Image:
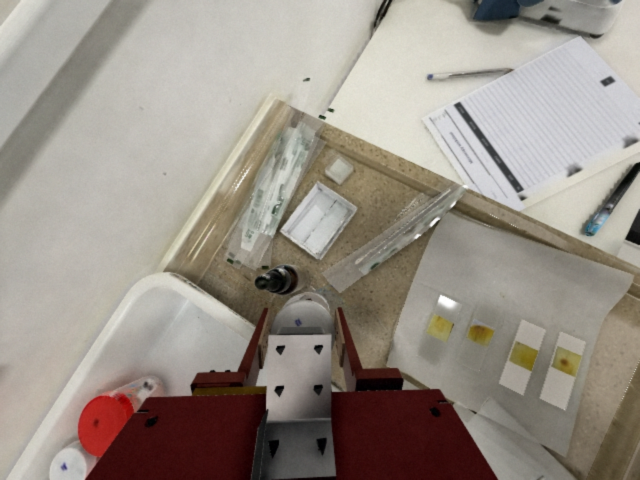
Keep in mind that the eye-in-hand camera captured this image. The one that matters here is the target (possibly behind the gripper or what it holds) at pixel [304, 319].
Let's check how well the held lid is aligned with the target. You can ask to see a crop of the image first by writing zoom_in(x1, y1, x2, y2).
zoom_in(240, 270, 360, 390)
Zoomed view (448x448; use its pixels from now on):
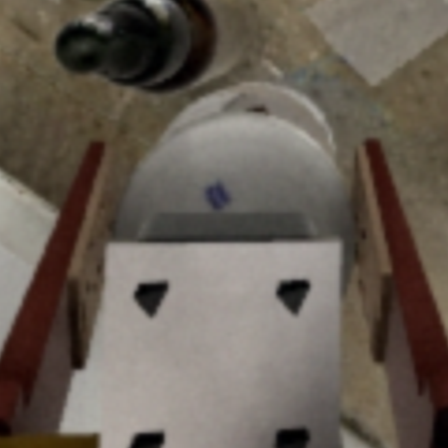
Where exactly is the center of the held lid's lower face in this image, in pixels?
(235,231)
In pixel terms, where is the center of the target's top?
(239,184)
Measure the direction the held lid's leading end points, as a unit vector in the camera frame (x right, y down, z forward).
[-0.06, 0.12, 0.99]
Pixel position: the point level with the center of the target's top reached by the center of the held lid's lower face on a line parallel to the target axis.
(256,199)
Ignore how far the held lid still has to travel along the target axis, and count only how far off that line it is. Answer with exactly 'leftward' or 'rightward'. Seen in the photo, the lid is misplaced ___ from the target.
rightward
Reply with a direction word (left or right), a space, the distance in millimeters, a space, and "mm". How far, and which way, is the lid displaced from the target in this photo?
right 4.5 mm
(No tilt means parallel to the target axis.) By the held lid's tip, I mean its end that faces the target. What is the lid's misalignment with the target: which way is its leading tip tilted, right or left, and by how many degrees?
Left, 10 degrees
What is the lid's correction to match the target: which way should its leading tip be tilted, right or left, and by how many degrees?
Right, 10 degrees
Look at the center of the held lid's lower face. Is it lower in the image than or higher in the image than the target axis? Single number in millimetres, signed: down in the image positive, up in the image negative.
3.6
